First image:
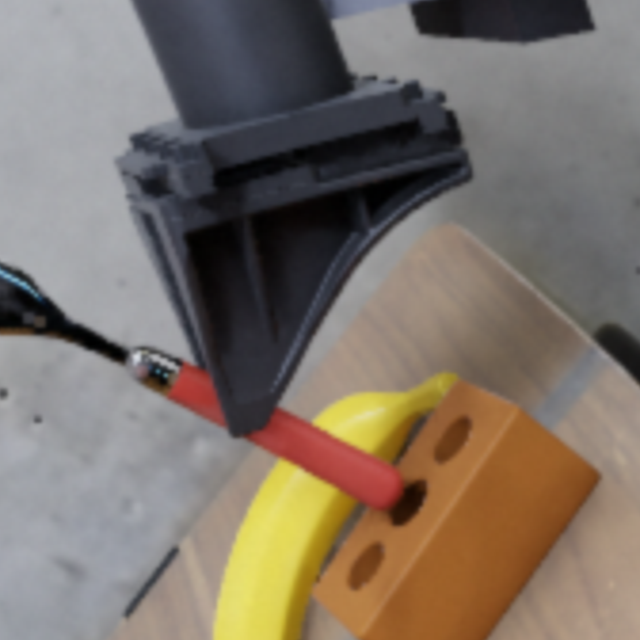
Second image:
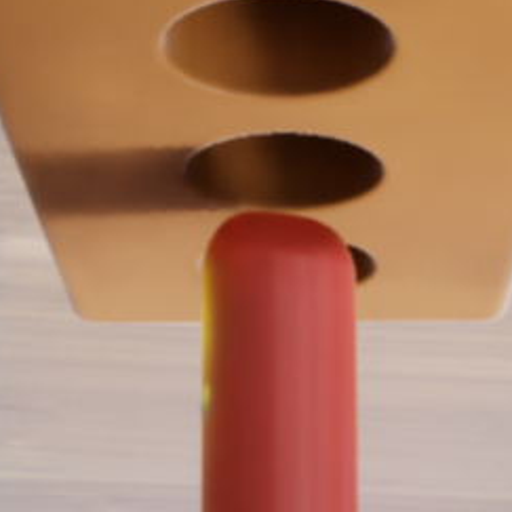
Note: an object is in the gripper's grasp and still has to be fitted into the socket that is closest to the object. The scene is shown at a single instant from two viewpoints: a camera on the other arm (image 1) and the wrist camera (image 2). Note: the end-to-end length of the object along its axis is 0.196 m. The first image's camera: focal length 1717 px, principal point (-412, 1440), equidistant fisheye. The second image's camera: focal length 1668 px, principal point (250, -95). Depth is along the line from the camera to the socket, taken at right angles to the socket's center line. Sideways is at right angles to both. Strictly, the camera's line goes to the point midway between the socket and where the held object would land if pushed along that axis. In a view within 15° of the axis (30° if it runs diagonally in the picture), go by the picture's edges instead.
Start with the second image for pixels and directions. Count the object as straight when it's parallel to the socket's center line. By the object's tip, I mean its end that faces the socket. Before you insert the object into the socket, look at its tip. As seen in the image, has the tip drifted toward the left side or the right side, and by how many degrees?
The right side, 5 degrees
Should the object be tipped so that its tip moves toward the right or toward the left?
Its tip should move toward the left.
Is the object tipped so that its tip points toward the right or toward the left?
Its tip points toward the right.
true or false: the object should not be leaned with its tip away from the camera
false
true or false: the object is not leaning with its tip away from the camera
true
